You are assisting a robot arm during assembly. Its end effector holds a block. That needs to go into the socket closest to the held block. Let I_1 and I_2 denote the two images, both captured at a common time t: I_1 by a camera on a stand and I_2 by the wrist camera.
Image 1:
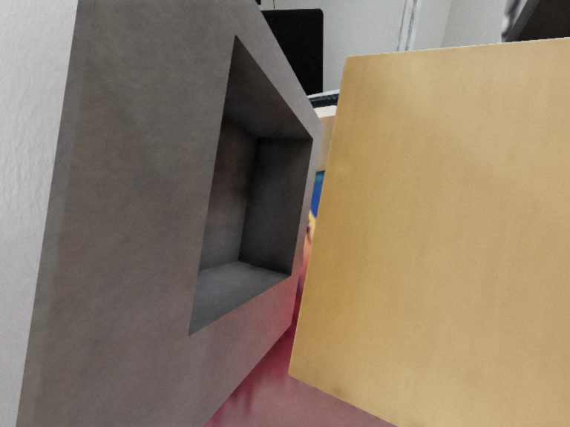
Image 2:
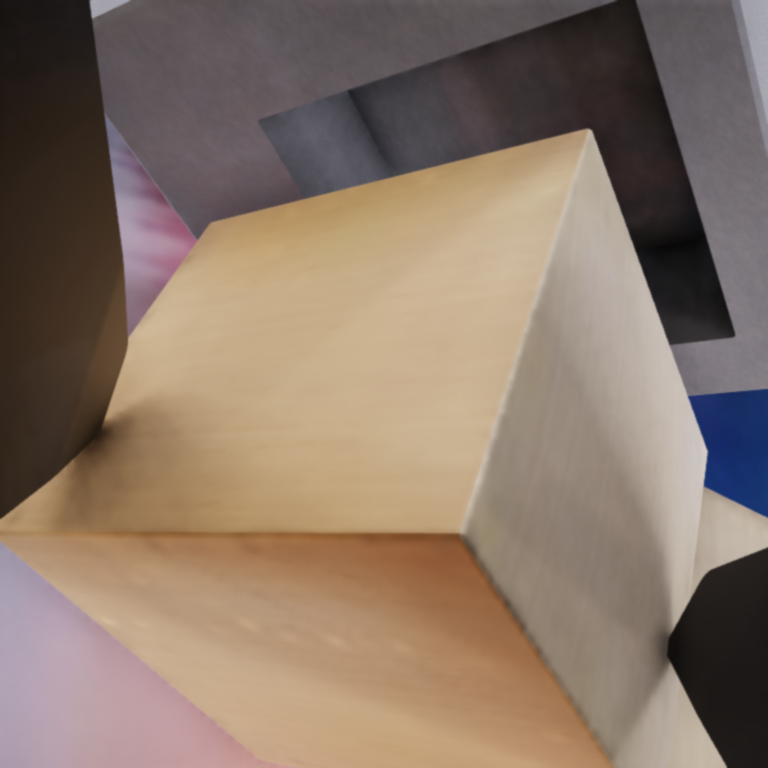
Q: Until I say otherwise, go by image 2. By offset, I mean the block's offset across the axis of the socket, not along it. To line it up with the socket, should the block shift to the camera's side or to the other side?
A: the camera's side

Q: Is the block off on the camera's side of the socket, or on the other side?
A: the other side

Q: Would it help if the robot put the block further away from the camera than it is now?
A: No
